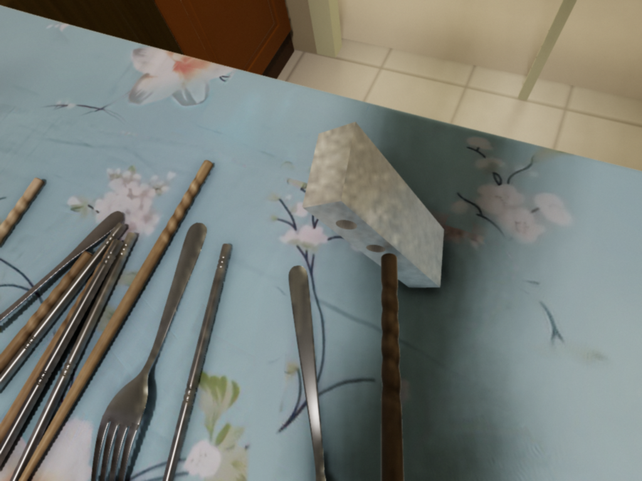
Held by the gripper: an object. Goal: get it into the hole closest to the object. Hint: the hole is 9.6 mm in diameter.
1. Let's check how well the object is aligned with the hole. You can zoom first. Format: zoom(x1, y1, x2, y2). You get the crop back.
zoom(340, 220, 440, 320)
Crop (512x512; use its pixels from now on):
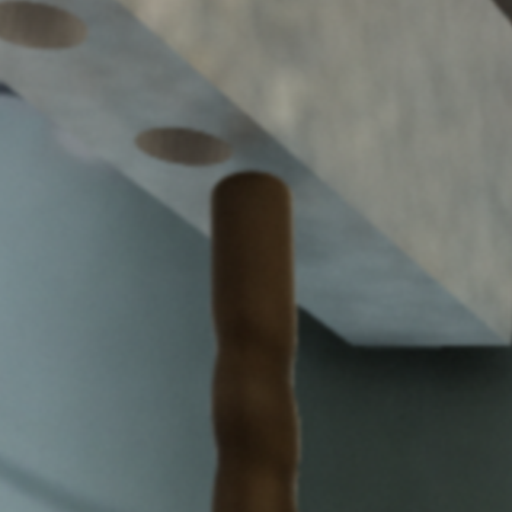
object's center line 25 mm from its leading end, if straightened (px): x=219, y=443
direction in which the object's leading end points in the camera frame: [0.09, -0.82, 0.56]
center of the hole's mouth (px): x=183, y=146
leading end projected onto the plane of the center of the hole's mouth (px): x=255, y=153
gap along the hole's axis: 3.6 mm
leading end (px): x=250, y=188
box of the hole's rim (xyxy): [134, 127, 233, 165]
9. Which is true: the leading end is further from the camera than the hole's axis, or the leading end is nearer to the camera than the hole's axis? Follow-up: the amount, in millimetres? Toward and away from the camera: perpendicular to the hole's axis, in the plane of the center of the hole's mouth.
nearer, 0.7 mm
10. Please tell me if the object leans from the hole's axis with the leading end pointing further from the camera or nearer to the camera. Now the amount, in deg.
further, 12°
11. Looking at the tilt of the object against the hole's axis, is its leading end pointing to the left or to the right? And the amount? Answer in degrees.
left, 6°
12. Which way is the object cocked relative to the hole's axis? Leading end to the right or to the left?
left
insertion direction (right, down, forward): [0.18, -0.91, 0.37]
